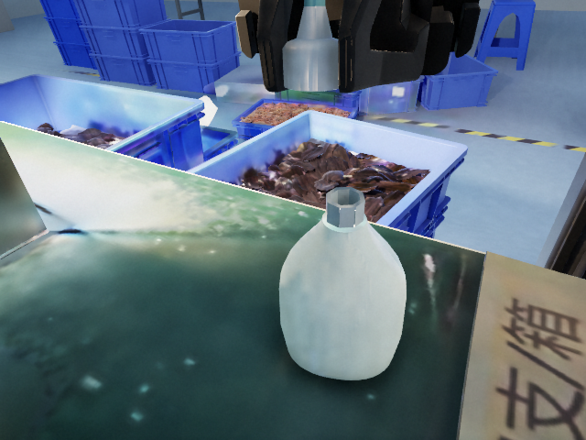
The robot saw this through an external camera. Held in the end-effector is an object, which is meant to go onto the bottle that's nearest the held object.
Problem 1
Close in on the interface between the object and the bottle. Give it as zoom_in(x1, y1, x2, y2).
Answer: zoom_in(130, 0, 470, 340)
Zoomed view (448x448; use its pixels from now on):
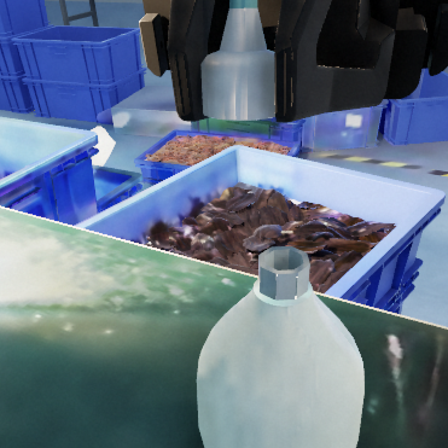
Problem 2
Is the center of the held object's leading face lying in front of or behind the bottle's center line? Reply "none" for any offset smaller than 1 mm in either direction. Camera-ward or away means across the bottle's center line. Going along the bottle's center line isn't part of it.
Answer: Behind
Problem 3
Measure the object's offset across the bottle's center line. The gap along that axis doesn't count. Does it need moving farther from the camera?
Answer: No.
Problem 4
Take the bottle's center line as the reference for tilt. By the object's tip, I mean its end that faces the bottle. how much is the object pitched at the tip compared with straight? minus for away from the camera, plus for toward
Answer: +8°
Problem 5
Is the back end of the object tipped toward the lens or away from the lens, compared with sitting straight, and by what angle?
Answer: Away from the lens, 8°
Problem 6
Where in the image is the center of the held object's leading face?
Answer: [242, 113]
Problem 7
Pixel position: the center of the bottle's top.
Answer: [283, 259]
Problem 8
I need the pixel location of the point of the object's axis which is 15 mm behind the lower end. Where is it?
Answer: [243, 29]
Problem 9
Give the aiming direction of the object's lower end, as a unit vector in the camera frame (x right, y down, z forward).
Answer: [0.02, 0.87, 0.49]
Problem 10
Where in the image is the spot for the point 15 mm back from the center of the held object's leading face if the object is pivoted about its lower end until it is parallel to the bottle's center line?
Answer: [241, 31]
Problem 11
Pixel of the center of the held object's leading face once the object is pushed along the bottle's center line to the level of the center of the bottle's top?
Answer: [244, 254]
